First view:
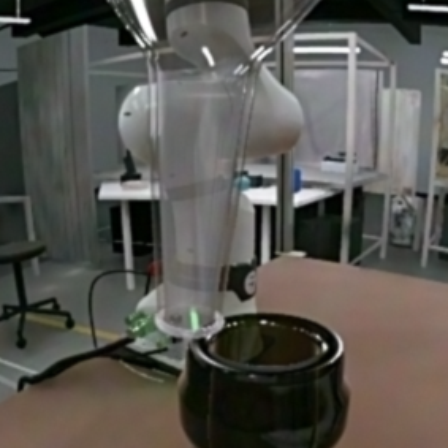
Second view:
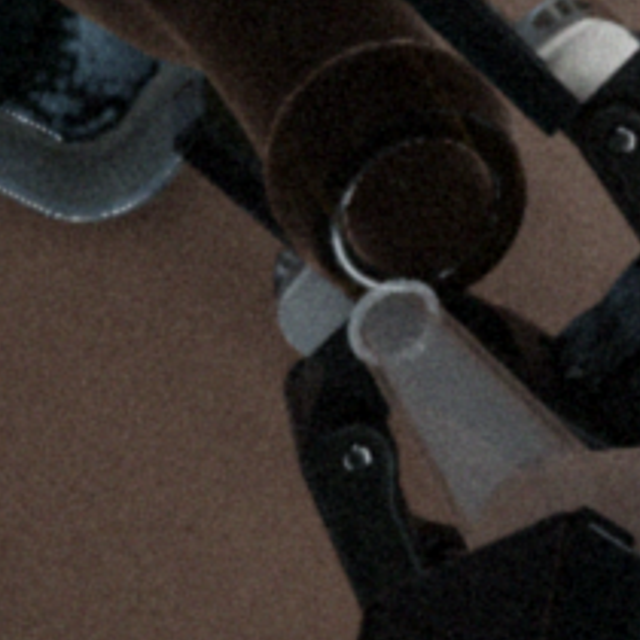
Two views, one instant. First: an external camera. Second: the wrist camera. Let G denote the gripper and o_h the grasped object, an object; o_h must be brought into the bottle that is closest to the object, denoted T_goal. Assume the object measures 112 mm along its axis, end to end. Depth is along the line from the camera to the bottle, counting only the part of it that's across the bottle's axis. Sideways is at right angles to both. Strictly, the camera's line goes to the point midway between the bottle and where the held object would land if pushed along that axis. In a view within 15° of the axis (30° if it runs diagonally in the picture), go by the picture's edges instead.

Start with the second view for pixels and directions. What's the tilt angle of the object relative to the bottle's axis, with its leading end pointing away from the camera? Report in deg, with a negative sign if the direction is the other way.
1

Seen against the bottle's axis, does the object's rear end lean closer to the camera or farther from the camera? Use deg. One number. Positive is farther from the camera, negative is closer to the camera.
-1

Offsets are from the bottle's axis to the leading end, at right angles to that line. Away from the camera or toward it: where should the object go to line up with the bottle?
Toward it

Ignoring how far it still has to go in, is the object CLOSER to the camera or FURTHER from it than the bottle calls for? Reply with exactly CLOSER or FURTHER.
FURTHER
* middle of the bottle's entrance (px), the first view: (265, 340)
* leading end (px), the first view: (189, 324)
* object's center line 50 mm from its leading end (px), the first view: (205, 29)
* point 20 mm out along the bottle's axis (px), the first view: (267, 231)
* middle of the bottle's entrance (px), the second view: (423, 213)
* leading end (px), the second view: (392, 320)
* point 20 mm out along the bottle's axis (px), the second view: (476, 297)
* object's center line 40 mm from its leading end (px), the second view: (528, 498)
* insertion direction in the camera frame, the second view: [-0.35, -0.44, 0.83]
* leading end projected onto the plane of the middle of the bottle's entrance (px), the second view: (384, 304)
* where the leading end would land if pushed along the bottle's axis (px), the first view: (190, 343)

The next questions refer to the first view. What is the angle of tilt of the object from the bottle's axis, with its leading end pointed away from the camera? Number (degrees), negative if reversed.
3

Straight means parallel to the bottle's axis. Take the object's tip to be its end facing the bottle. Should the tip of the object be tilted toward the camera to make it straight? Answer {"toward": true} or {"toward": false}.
{"toward": true}
